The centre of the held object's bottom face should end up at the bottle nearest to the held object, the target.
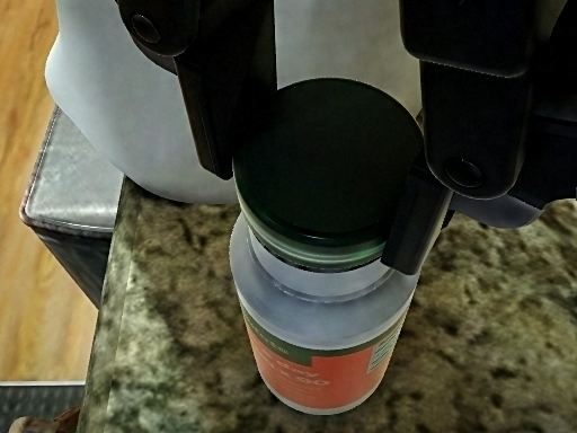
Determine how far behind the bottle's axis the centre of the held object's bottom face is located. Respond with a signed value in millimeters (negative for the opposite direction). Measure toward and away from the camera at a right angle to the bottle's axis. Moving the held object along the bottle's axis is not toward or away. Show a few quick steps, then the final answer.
Lower end at x=327, y=185, bottle at x=326, y=199
Gap along the axis ≈ 6.0 mm
Pushed straight on, it lands at x=327, y=200
Its miss has a component of 1.0 px toward the viewer
Scale that way ≈ 3.62 px/mm
Offset = 1.0 / 3.62 = 0.3 mm
So: -0.3
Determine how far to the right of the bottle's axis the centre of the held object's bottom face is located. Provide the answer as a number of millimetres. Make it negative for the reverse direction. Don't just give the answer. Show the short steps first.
Lower end at x=327, y=185, bottle at x=326, y=199
Gap along the axis ≈ 6.0 mm
Pushed straight on, it lands at x=327, y=200
Its miss has a component of 0.6 px to the right
Scale that way ≈ 4.36 px/mm
Offset = 0.6 / 4.36 = 0.1 mm
So: 0.1
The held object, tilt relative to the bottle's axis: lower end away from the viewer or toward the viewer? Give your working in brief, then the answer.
If it were straight, the held object would be seen about 35° from end-on
It's seen about 29° from end-on
Its top leans 35 - 29 = 6° toward the viewer, so its lower end points away from the viewer
So: Away
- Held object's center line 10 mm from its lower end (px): x=329, y=162
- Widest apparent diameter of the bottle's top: 163 px
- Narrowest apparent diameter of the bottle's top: 135 px
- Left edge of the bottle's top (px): x=245, y=197
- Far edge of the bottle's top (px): x=329, y=136
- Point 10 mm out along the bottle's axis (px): x=327, y=174
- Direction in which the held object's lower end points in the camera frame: [0.02, 0.44, 0.90]
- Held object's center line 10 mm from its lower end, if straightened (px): x=329, y=157
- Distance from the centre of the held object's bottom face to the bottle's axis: 0.3 mm
